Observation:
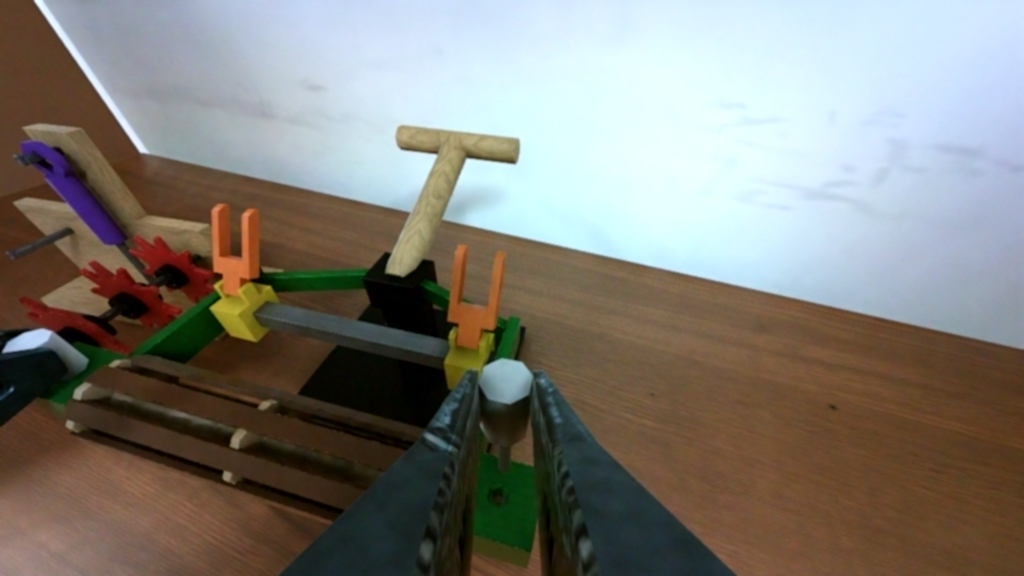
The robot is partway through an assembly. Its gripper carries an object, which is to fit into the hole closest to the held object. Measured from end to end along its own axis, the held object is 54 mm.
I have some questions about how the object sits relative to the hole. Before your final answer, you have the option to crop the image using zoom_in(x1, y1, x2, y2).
zoom_in(450, 430, 570, 550)
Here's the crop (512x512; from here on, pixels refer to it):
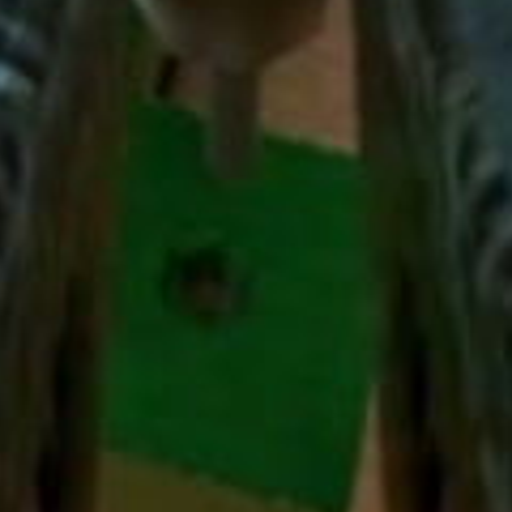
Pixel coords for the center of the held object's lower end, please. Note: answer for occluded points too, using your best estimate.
x=231, y=177
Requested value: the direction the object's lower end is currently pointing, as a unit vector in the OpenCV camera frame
[-0.02, 0.79, 0.62]
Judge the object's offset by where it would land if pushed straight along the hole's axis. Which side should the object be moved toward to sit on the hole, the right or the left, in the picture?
left
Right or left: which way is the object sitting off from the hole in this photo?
right
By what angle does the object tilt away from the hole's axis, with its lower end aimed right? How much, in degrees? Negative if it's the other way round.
0
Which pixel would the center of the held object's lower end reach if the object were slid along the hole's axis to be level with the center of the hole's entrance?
x=229, y=233
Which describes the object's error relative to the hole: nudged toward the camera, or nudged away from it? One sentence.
It's nudged away from the camera.
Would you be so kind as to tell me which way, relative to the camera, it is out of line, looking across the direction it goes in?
Away from the camera
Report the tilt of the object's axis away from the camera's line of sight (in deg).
24°
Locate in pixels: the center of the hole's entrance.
x=205, y=280
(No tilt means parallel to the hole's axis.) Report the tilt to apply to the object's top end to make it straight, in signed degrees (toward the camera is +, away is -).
+3°
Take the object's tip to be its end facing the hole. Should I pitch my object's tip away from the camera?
Yes.
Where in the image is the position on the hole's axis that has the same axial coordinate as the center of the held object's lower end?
x=205, y=225
